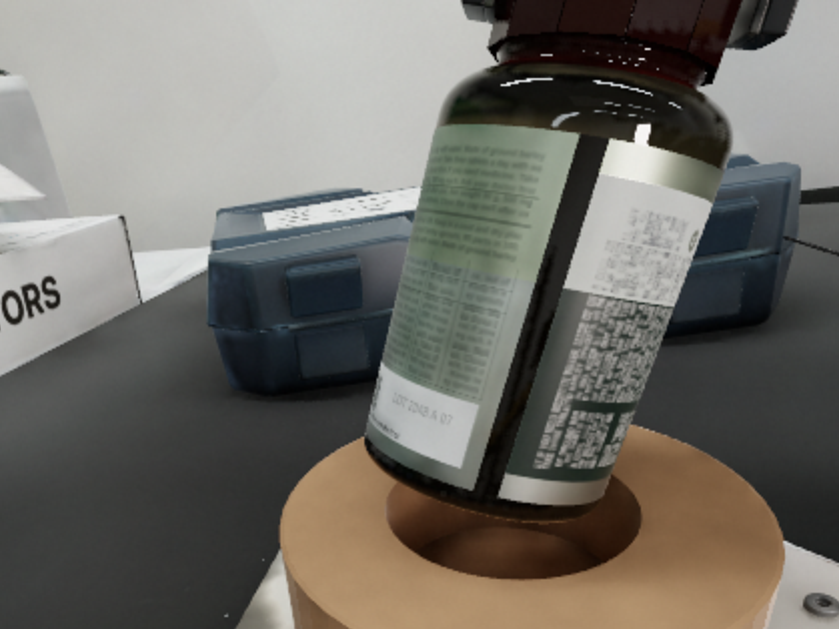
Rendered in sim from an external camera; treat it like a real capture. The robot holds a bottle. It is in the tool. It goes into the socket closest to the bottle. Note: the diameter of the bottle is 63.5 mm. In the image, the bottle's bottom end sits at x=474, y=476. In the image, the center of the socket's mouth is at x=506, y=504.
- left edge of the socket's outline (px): x=386, y=501
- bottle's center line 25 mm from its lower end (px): x=501, y=388
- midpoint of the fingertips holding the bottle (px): x=603, y=43
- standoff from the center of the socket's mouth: 9.9 mm
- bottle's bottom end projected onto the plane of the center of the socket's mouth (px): x=474, y=507
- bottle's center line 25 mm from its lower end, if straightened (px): x=474, y=392
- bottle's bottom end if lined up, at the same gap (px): x=507, y=473
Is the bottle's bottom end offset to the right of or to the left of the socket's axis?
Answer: left
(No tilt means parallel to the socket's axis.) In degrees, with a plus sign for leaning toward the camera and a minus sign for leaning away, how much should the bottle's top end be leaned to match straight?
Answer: +12°
